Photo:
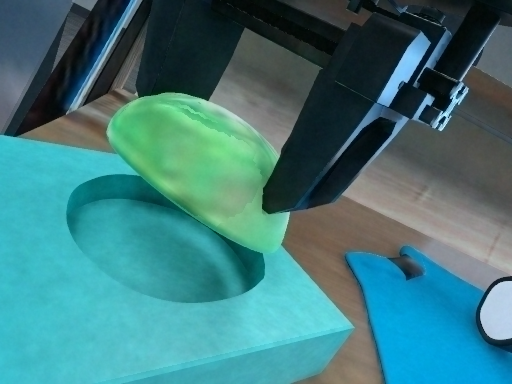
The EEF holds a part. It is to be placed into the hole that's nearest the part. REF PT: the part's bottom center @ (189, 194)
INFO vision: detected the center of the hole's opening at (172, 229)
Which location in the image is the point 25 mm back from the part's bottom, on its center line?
(238, 130)
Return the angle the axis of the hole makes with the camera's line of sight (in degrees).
60 degrees
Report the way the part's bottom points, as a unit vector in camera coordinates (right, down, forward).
[-0.61, 0.79, 0.03]
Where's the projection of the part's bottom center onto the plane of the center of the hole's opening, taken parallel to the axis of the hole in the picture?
(172, 231)
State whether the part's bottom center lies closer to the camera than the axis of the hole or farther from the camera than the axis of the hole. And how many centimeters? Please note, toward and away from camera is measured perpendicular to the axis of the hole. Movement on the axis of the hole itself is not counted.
closer, 0.09 cm
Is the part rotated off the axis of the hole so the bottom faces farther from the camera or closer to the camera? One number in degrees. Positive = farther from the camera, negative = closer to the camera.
-17
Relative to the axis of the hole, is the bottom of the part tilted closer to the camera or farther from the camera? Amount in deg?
closer, 17 degrees
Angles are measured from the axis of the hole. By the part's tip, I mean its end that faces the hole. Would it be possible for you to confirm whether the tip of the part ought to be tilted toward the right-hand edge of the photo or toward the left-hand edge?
It ought to be tilted toward the right-hand edge.
